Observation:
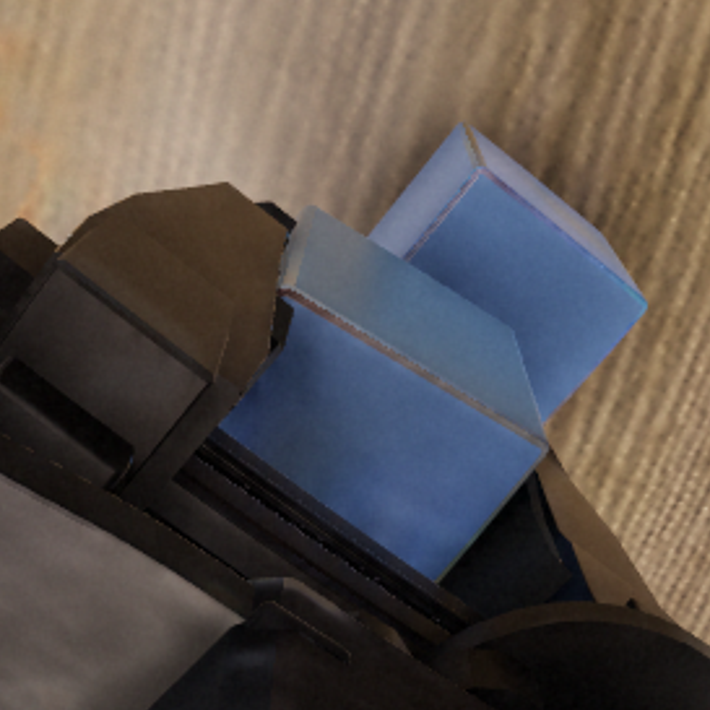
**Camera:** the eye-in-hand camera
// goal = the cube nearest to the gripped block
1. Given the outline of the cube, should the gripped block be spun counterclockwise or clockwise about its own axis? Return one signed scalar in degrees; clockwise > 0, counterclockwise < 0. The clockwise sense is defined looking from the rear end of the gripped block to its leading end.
+4.7
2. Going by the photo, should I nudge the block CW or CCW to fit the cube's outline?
Nudge it 4.7° CW.
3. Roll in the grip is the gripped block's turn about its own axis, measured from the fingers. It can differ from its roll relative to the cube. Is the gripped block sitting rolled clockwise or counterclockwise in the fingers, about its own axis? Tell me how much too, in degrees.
7.4° counterclockwise
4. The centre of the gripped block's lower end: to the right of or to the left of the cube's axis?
Left
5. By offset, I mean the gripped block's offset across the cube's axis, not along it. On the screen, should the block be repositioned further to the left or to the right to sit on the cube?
It should be repositioned further to the right.
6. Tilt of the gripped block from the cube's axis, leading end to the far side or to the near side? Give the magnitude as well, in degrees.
1.9° to the far side
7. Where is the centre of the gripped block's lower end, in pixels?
(344, 361)
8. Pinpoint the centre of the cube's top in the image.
(493, 329)
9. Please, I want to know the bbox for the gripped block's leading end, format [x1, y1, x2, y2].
[180, 196, 516, 506]
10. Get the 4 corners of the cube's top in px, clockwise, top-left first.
(480, 162), (659, 307), (501, 475), (324, 351)
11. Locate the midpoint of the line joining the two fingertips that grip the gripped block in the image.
(346, 393)
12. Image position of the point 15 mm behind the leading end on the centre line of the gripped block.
(338, 417)
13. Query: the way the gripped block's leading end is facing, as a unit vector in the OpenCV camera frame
[0.06, -0.36, 0.93]
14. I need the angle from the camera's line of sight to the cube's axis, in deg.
24.1
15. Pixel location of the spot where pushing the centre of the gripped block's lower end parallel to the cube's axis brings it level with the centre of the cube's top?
(346, 344)
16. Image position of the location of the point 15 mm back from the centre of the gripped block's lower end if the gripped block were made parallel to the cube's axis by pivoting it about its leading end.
(338, 421)
